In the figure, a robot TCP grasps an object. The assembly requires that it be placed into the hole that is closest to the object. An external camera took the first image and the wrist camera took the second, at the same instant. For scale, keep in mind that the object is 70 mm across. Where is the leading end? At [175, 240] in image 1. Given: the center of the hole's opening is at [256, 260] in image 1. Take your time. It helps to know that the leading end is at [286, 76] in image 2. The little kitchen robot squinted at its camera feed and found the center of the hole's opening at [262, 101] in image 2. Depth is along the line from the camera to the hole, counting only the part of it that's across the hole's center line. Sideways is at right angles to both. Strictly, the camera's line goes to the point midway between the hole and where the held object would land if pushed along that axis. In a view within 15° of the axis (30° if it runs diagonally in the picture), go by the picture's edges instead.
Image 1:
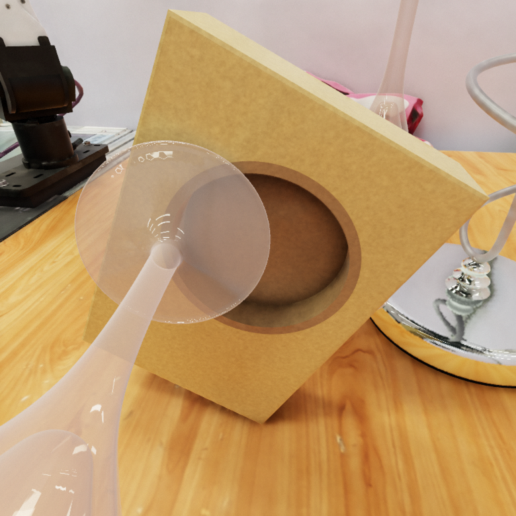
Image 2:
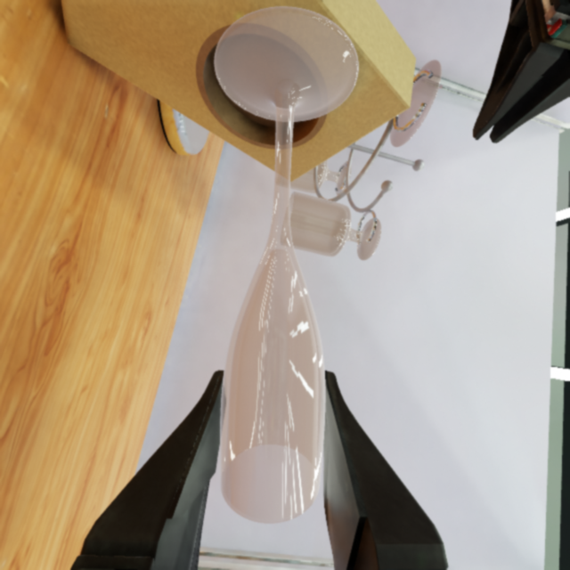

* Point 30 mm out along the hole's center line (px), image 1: [238, 311]
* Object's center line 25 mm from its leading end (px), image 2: [284, 127]
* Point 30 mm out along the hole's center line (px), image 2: [252, 143]
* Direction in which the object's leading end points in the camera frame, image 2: [0.04, -1.00, -0.06]
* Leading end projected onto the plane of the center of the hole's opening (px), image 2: [290, 61]
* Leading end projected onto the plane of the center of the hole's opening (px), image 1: [184, 227]
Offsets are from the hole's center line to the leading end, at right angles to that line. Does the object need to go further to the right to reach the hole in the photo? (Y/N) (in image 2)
N
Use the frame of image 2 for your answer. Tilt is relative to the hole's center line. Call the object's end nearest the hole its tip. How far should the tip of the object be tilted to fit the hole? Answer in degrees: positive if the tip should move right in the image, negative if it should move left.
+12°
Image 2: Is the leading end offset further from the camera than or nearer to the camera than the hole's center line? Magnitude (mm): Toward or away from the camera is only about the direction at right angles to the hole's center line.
29.6 mm nearer
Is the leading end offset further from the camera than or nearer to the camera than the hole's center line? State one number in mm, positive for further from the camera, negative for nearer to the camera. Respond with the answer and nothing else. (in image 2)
-29.6
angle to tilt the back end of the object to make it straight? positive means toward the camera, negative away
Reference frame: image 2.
+12°
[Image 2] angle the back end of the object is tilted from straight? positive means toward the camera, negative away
-12°
